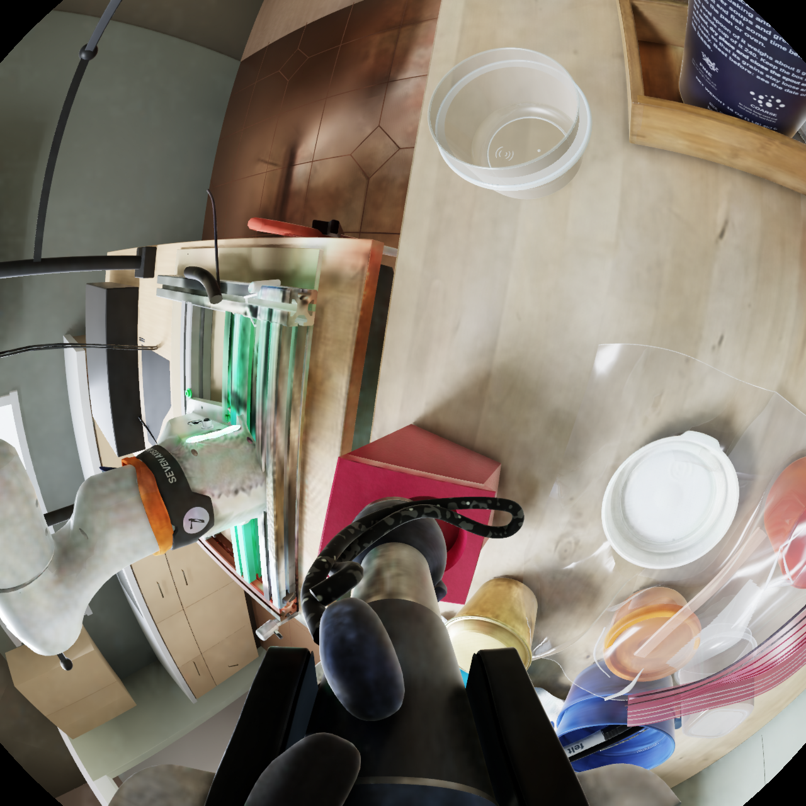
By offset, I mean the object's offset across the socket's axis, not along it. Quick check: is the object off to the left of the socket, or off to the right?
It's off to the left.
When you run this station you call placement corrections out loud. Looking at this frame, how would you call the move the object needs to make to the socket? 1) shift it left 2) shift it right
2
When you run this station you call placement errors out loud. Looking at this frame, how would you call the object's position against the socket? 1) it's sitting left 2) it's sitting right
1
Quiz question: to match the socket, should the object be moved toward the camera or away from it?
Away from it
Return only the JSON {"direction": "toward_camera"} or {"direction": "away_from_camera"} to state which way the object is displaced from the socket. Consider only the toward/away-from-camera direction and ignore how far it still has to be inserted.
{"direction": "toward_camera"}
